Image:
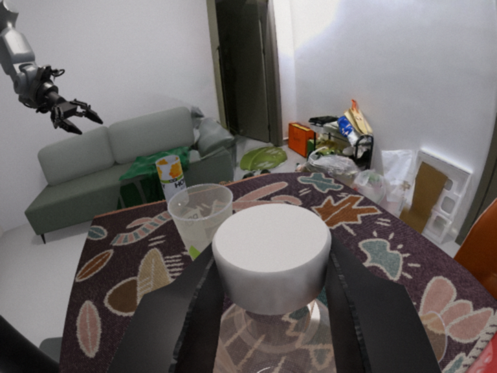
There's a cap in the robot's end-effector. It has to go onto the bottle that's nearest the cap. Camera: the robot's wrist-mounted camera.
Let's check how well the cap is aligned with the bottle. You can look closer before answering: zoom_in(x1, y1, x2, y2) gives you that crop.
zoom_in(170, 163, 380, 373)
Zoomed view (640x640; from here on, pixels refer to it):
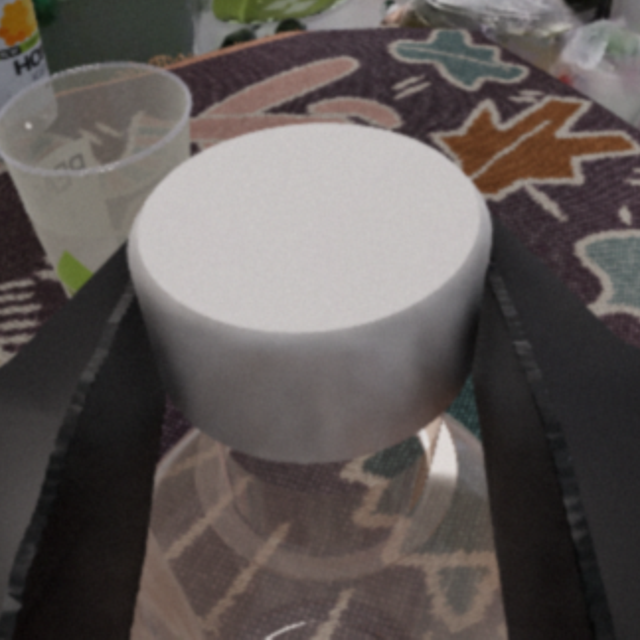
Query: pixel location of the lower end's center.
x=315, y=329
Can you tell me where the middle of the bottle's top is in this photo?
x=327, y=456
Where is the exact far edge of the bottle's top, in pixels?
x=327, y=354
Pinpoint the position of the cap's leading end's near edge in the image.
x=314, y=463
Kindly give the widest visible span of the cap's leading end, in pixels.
321 px
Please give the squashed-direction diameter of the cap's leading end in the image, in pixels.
231 px
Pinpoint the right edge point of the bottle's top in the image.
x=459, y=449
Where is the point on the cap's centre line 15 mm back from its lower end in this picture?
x=307, y=212
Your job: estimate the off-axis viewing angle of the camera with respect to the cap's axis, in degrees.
44°
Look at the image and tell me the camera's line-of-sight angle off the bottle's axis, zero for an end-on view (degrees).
29°
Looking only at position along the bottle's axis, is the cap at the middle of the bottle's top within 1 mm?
no
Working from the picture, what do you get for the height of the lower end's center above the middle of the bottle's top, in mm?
33.5 mm
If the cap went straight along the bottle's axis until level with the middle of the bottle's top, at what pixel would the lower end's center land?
x=317, y=480
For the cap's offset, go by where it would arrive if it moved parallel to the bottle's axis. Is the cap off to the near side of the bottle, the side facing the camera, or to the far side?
near
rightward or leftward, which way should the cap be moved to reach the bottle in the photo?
rightward
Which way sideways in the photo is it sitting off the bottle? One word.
left
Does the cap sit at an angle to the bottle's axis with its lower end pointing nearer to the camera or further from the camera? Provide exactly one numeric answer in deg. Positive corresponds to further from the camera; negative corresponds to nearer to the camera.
-4
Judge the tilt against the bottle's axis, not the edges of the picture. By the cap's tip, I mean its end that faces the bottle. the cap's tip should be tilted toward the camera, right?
no
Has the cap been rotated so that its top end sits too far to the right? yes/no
no
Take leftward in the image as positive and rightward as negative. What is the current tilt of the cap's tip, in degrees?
-2°
